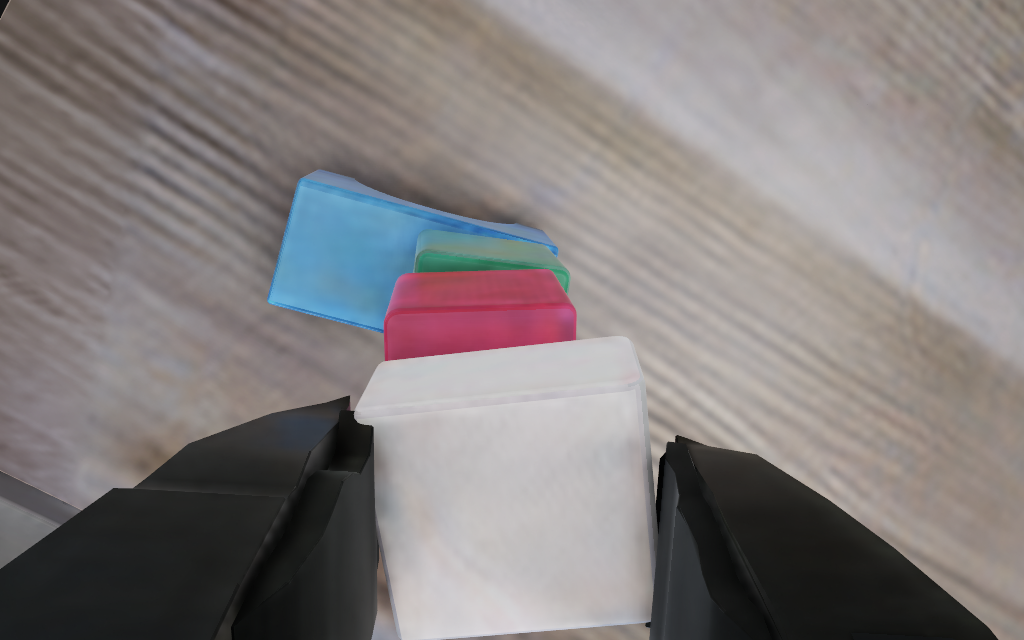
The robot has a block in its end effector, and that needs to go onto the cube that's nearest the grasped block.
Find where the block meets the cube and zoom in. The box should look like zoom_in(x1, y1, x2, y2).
zoom_in(290, 80, 850, 640)
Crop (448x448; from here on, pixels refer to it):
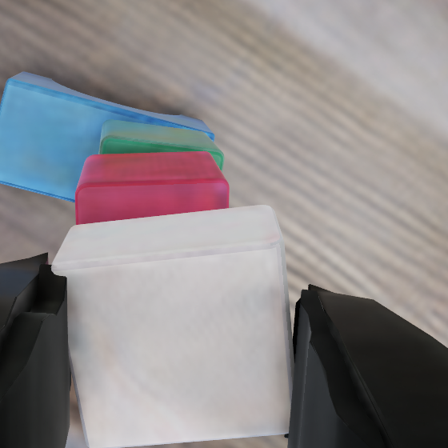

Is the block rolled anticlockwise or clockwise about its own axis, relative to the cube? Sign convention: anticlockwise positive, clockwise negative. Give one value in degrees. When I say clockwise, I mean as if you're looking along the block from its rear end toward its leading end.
+8

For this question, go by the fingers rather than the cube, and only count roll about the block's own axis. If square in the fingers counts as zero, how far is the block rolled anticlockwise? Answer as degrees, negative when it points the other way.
+10

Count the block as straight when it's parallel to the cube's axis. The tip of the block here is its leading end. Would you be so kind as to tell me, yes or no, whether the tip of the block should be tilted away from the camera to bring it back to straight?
Yes

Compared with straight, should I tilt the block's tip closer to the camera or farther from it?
Farther from the camera.

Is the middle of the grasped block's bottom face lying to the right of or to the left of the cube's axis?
right

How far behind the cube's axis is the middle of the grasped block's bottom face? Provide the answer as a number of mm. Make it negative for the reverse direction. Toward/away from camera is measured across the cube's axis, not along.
-1.5

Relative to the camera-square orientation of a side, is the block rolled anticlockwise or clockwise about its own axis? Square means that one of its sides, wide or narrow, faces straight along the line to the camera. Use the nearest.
anticlockwise
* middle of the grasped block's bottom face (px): x=181, y=300
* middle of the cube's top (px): x=153, y=257
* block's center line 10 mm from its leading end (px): x=179, y=333
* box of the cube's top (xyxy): [73, 179, 230, 332]
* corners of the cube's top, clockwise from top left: x=73, y=182, x=230, y=179, x=227, y=327, x=79, y=332
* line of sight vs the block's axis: 28°
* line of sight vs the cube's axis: 20°
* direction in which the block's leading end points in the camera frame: [0.04, -0.31, 0.95]
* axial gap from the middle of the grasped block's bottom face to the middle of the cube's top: 25.7 mm
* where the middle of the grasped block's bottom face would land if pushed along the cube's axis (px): x=169, y=247
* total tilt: 8°
